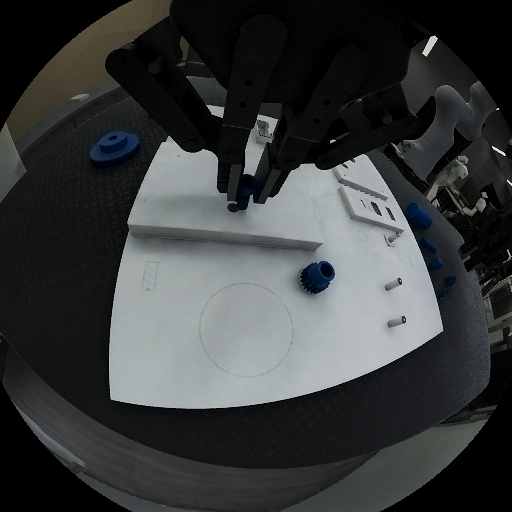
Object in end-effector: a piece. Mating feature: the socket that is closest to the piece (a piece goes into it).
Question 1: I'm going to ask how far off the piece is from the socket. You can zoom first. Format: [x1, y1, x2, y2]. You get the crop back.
[190, 140, 290, 240]
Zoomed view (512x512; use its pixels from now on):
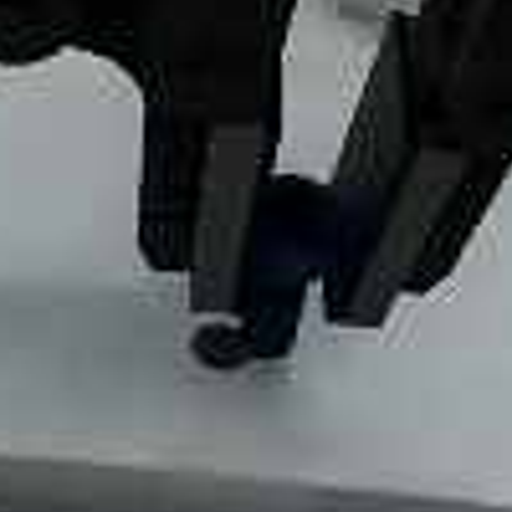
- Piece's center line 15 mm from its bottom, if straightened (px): (293, 267)
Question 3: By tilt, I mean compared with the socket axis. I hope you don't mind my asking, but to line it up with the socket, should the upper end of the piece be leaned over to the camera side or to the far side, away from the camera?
Far side
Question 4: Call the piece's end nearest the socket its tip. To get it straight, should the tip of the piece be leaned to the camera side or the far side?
Lean it 8.6° to the camera side.
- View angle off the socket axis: 42.9°
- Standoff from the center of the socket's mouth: 1.4 mm
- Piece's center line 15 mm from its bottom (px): (280, 275)
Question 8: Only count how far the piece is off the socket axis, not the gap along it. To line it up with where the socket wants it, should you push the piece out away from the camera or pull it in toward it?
Pull in
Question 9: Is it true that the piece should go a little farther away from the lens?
No
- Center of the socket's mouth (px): (221, 346)
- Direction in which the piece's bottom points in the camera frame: [-0.18, 0.35, 0.92]
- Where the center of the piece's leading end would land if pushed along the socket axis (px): (264, 345)
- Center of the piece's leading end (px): (266, 338)
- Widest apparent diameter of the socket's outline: 61 px
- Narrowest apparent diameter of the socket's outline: 45 px
